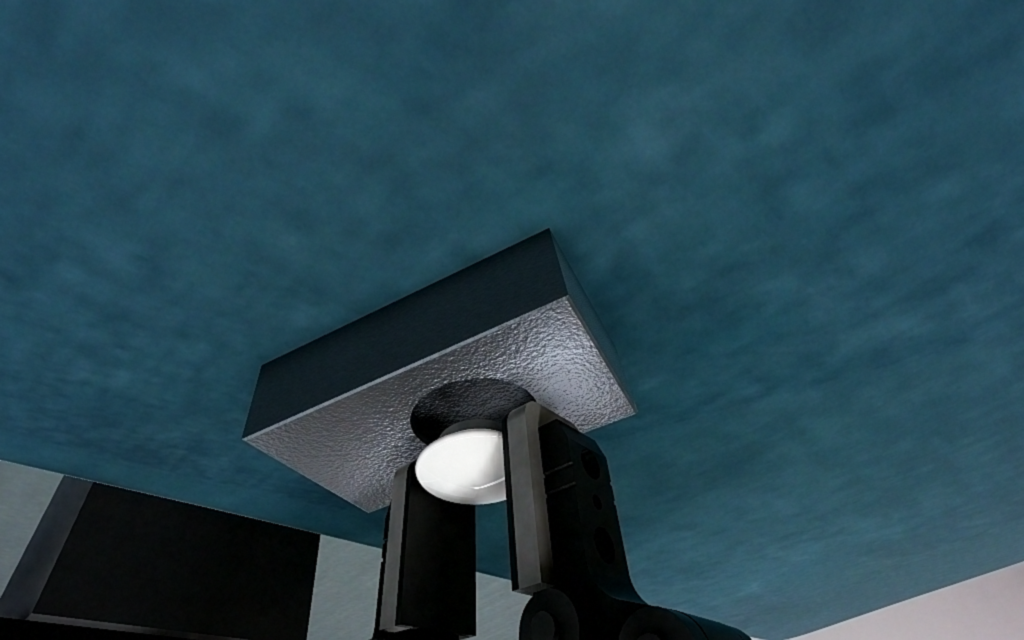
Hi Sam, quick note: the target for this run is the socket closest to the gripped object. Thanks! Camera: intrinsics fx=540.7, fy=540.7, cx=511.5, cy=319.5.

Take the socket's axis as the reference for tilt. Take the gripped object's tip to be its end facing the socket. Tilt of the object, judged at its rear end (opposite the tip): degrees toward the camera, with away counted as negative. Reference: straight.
3.5°
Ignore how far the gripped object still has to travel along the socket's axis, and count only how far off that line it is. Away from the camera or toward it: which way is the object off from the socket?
toward
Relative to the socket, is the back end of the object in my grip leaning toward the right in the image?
No
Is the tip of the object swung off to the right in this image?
Yes.
